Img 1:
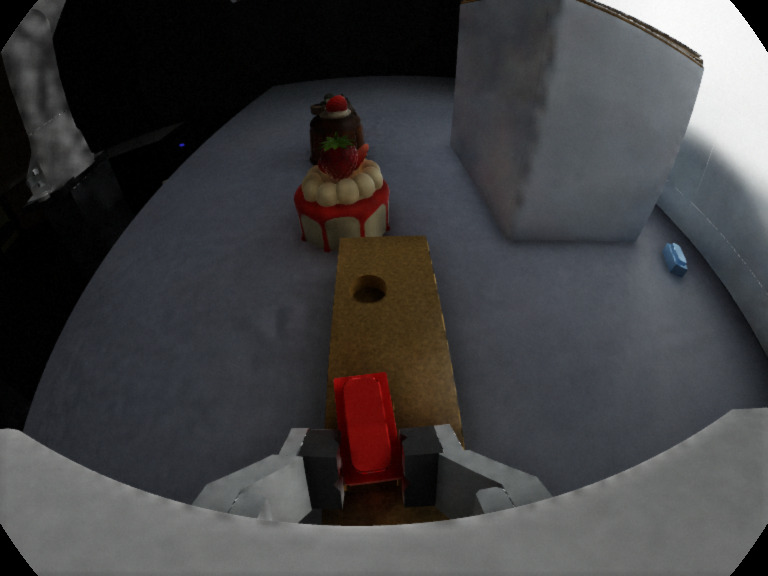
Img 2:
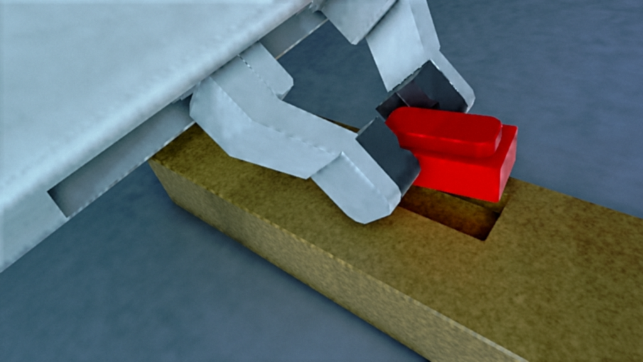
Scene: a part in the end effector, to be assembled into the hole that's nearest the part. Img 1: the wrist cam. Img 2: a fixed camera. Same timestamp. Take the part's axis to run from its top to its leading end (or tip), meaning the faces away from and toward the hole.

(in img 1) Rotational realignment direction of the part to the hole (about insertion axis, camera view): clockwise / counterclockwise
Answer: clockwise

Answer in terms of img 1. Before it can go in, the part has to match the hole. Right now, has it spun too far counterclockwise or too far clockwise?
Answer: counterclockwise

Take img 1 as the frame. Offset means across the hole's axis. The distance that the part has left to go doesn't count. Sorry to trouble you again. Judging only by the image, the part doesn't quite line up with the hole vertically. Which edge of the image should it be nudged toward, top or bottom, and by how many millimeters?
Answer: Bottom, 0.9 mm

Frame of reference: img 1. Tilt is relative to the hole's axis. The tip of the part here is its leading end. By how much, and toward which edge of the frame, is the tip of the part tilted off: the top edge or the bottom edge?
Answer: 4° toward the top edge

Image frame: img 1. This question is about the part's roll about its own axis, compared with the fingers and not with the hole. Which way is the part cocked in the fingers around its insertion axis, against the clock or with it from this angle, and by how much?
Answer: Against the clock, 6°

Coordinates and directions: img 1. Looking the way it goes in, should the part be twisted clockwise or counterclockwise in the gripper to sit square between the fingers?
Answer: It should be twisted clockwise in the gripper.

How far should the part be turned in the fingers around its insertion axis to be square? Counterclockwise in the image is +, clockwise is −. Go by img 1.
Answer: -6°
